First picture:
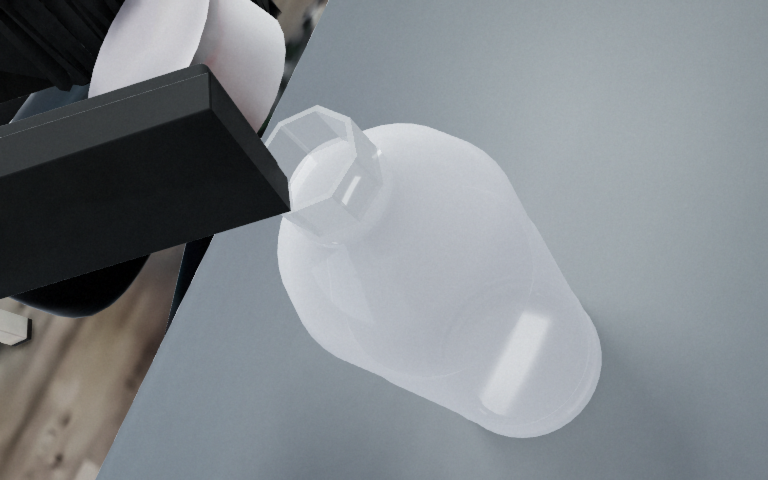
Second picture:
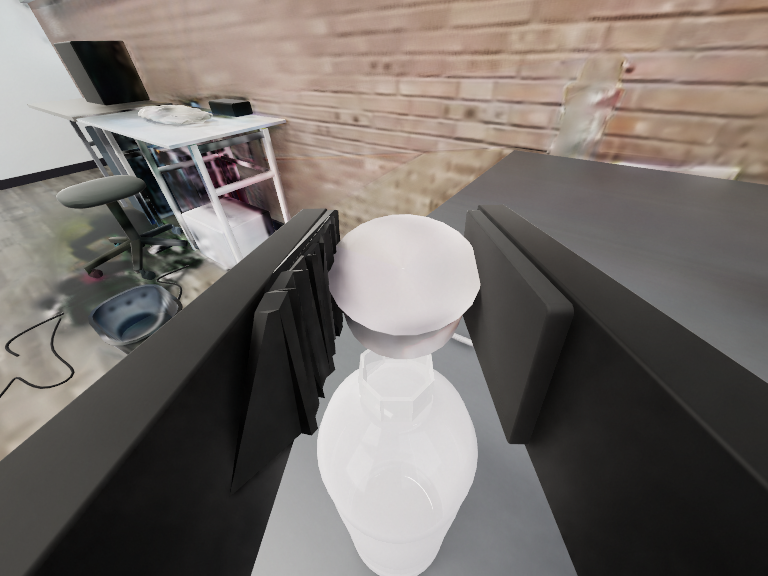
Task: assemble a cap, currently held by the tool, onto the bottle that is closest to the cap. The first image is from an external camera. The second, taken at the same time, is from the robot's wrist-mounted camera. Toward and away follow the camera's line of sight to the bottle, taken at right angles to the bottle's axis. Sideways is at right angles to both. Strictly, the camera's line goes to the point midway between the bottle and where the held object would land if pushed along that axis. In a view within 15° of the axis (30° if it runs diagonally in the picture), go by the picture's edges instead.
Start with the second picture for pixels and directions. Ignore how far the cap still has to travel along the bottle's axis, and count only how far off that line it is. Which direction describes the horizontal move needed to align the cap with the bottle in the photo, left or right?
Left
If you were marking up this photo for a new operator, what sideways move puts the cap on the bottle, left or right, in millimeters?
Left, 2 mm
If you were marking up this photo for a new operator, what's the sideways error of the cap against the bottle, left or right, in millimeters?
Right, 2 mm
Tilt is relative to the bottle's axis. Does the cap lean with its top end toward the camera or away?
toward
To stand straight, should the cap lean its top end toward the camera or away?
away
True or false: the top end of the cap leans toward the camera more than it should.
True
